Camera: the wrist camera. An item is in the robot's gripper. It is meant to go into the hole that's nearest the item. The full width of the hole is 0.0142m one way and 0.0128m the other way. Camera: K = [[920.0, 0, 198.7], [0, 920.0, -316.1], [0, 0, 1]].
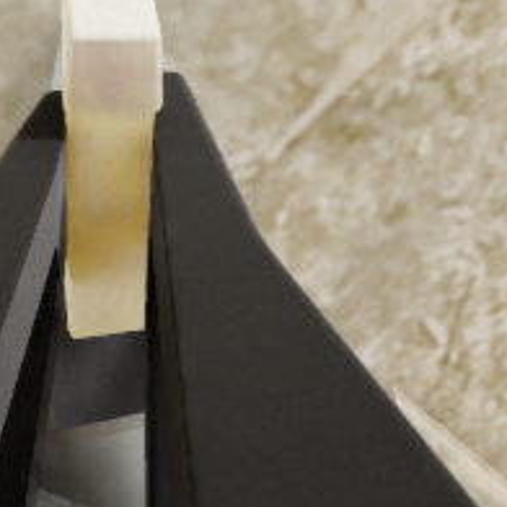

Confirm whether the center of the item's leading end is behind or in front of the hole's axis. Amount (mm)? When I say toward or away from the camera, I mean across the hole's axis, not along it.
behind, 4 mm
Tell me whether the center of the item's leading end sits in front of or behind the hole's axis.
behind
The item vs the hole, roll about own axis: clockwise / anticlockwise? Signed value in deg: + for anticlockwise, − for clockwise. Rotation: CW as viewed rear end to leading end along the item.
-2
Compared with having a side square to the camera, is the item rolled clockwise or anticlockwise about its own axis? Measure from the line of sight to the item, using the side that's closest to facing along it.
anticlockwise
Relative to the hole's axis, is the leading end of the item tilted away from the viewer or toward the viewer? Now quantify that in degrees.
away, 6 deg
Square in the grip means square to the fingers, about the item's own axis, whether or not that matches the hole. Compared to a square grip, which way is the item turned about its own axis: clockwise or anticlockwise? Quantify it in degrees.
anticlockwise, 9 deg
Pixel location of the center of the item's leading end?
(112, 295)
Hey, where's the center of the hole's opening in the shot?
(109, 360)
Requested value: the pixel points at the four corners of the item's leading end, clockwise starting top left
(63, 262), (152, 248), (164, 330), (67, 346)
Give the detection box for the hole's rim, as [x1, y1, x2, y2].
[45, 298, 179, 432]
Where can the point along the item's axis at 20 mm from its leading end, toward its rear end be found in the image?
(112, 181)
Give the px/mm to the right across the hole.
8.6
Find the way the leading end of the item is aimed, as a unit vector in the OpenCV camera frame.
[-0.04, 0.91, 0.42]
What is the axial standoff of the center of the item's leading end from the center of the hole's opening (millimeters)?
5 mm
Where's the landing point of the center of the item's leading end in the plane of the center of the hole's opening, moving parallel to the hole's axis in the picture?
(112, 326)
